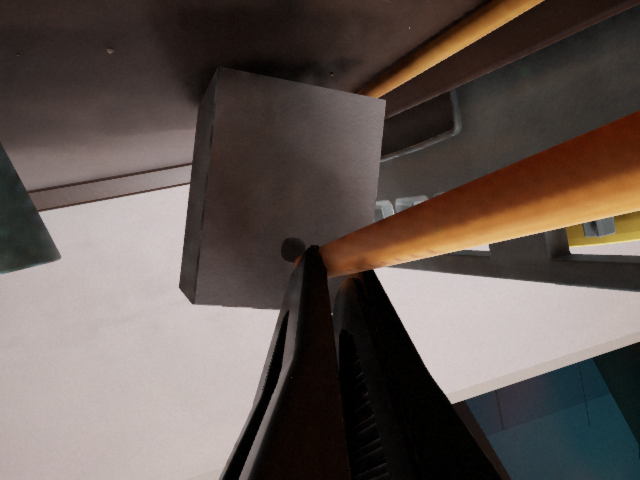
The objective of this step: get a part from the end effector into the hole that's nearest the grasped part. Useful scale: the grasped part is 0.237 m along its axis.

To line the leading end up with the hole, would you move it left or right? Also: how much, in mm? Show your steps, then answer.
Leading end at (305, 268), hole at (293, 249)
Gap along the axis ≈ 32.3 mm
Pushed straight in, it lands at (276, 263)
Its miss has a component of 17.0 px left
Scale that way ≈ 3.0 px/mm
Offset = 17.0 / 3.0 = 5.7 mm
Answer: 5.7 mm right

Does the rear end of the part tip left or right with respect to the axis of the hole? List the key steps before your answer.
Leading end at (305, 268)
50 mm back along its center line: (375, 246)
If it were straight, that would be at (385, 284)
The difference has a component of 8.9 px left
At about 5.07 px/mm, that's 8.9 / 5.07 = 1.8 mm
Its rear end leans asin(1.8 / 50) = 2° that way, so its leading end points right
Answer: Left

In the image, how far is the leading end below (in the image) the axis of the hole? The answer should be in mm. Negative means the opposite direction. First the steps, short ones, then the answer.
Leading end at (305, 268), hole at (293, 249)
Gap along the axis ≈ 32.3 mm
Pushed straight in, it lands at (276, 263)
Its miss has a component of 12.8 px down in the image
Scale that way ≈ 3.1 px/mm
Offset = 12.8 / 3.1 = 4.1 mm
Answer: 4.1

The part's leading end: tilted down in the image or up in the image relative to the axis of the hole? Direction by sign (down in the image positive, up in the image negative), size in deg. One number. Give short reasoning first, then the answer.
Leading end at (305, 268)
50 mm back along its center line: (375, 246)
If it were straight, that would be at (385, 284)
The difference has a component of 38.2 px up in the image
At about 5.54 px/mm, that's 38.2 / 5.54 = 6.9 mm
Its rear end leans asin(6.9 / 50) = 8° that way, so its leading end points down in the image
Answer: 8

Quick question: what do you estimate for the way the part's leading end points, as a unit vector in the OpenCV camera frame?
[-0.28, 0.13, 0.95]

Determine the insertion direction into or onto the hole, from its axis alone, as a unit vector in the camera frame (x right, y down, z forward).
[-0.31, -0.01, 0.95]

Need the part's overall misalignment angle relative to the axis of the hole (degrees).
8
